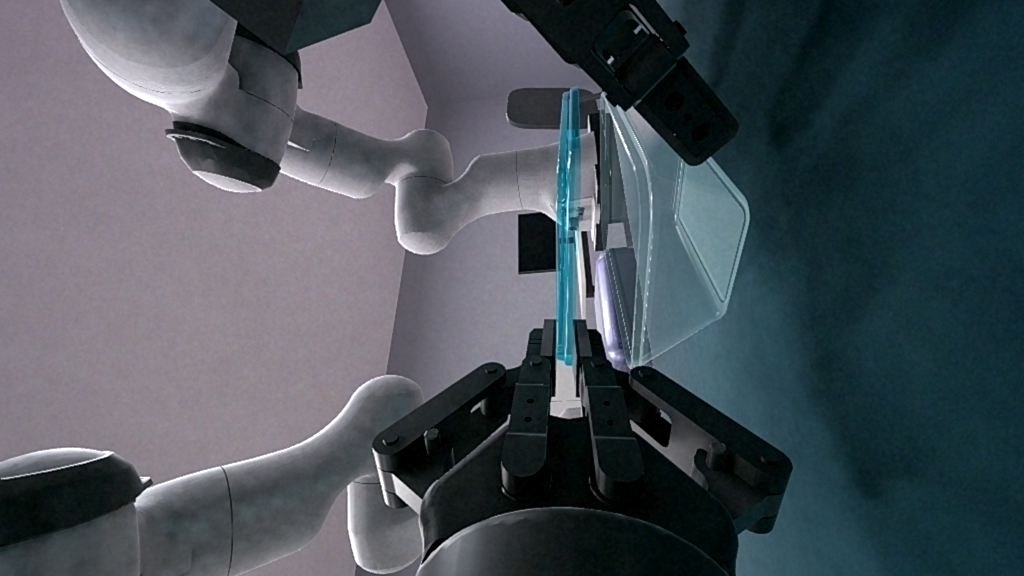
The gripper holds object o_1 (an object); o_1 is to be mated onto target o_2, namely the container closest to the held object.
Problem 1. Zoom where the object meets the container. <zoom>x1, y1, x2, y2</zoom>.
<zoom>250, 0, 780, 530</zoom>
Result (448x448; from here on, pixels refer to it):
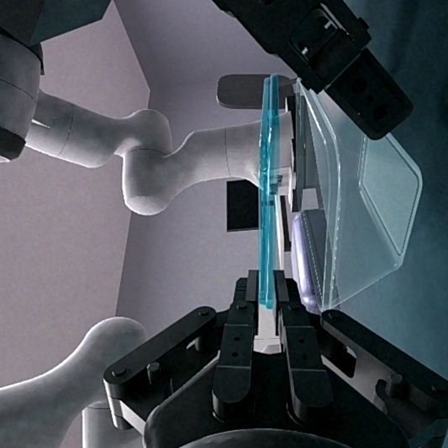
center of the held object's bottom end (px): [275, 187]
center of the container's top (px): [307, 187]
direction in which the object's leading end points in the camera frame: [0.99, 0.02, -0.14]
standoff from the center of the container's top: 21.3 mm
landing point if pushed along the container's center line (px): [307, 184]
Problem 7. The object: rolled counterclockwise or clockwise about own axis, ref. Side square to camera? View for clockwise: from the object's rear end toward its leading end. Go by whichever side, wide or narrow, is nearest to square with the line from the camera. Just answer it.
clockwise
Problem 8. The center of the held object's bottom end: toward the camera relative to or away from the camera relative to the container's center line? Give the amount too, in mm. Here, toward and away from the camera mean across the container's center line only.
Hard to tell from this view: somewhere between 16.0 mm toward and 7.0 mm away. A closer look or another angle would help.
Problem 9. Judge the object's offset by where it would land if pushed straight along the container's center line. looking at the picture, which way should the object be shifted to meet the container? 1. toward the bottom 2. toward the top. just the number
1
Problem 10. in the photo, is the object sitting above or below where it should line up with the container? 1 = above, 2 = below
1
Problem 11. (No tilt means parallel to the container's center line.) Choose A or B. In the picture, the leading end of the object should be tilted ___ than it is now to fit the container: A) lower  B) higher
B
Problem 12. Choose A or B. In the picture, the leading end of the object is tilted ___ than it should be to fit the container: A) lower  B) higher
A
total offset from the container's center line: 3.5 mm
